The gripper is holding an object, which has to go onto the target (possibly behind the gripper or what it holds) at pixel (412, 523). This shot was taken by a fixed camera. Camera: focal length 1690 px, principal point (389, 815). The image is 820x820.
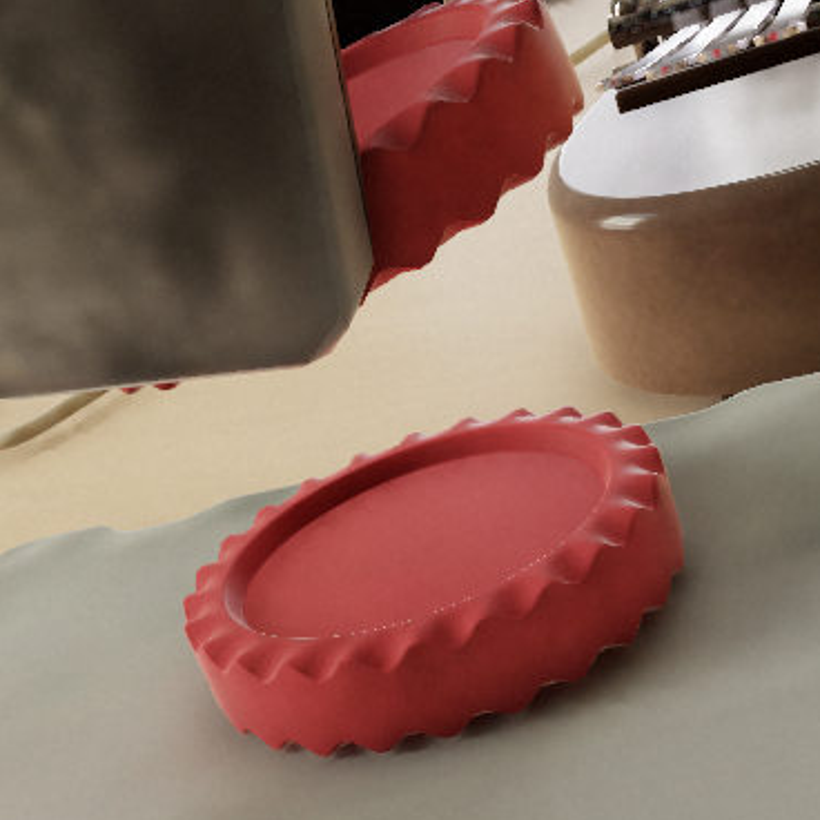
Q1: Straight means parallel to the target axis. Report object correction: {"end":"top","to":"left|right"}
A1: {"end":"top","to":"right"}
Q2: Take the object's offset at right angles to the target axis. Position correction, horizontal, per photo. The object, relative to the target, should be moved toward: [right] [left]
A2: Left
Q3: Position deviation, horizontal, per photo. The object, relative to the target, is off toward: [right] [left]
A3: Right
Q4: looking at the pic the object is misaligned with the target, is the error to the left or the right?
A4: to the right
